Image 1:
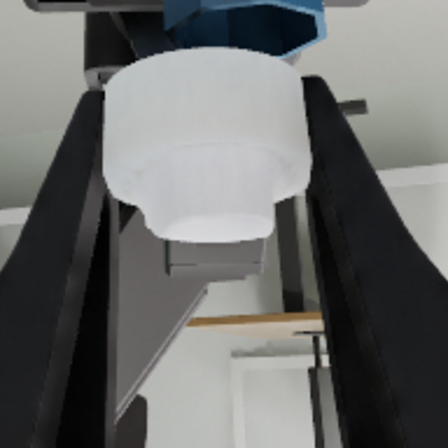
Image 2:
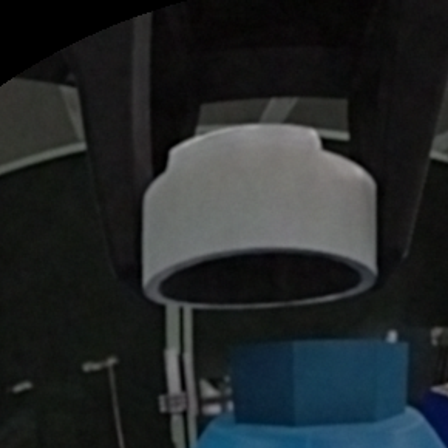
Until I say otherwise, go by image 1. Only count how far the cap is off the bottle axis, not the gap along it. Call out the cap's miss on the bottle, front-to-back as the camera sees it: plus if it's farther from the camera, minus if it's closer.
+2.3 mm

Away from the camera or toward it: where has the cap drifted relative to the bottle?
Away from it

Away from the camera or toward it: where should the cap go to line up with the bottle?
Toward it

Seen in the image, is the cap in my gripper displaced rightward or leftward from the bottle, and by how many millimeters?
Leftward, 7.5 mm

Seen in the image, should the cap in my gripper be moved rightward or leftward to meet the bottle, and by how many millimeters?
Rightward, 7.5 mm

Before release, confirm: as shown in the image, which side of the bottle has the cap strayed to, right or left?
Left

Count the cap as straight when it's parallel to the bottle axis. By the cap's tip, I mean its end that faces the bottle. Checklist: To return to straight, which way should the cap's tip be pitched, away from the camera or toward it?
The tip should be pitched 6.2° toward the camera.

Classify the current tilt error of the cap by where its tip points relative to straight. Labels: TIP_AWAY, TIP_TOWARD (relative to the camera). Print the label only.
TIP_AWAY

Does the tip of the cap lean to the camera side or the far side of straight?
It leans to the far side, by 6.2°.
